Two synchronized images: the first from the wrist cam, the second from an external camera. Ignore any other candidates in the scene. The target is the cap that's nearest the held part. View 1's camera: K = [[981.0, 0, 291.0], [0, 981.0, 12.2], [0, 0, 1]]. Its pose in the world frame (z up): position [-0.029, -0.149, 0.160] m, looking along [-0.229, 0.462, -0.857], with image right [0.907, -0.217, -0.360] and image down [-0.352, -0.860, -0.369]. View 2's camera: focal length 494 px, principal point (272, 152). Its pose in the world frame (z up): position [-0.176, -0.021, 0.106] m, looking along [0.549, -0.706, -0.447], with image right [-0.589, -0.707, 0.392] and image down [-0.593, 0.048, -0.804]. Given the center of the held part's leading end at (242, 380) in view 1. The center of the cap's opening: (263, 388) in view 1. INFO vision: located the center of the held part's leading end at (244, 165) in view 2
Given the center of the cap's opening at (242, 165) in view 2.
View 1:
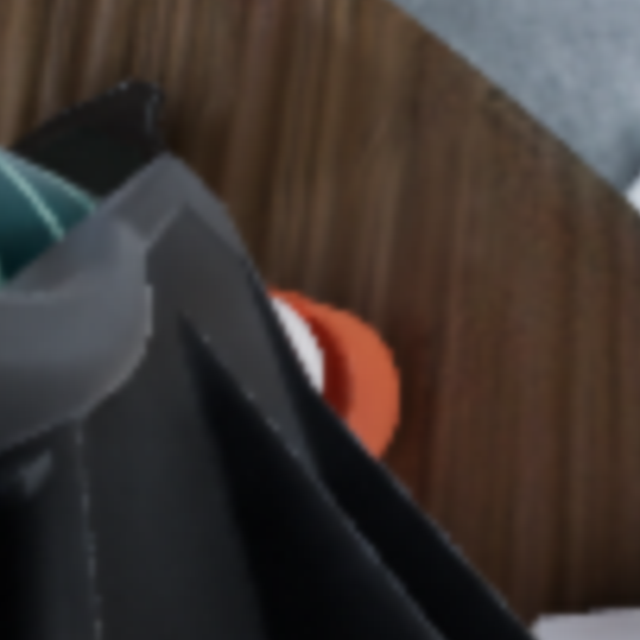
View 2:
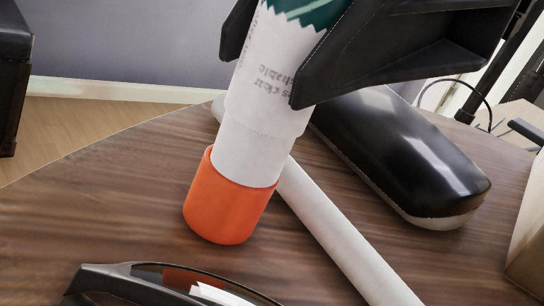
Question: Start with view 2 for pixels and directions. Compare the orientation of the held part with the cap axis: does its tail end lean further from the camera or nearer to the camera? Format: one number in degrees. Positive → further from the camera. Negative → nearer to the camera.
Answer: -1
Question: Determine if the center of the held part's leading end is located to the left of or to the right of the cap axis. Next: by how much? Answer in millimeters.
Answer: Right, 0.7 mm
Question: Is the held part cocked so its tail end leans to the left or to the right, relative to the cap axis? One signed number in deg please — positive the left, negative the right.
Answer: 3
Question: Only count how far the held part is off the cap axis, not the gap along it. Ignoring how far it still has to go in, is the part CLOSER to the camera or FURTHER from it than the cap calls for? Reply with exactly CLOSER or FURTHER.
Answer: CLOSER
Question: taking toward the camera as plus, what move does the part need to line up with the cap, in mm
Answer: -2.6 mm
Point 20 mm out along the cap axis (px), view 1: (200, 381)
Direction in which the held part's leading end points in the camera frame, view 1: [0.34, 0.41, 0.84]
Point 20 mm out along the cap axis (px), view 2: (265, 114)
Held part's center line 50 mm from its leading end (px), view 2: (301, 22)
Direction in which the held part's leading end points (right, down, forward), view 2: [-0.34, 0.82, 0.46]
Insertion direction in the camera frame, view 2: [-0.39, 0.80, 0.45]
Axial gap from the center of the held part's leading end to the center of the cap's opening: 1.6 mm
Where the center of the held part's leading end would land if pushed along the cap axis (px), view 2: (242, 169)
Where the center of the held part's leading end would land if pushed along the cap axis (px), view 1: (247, 381)
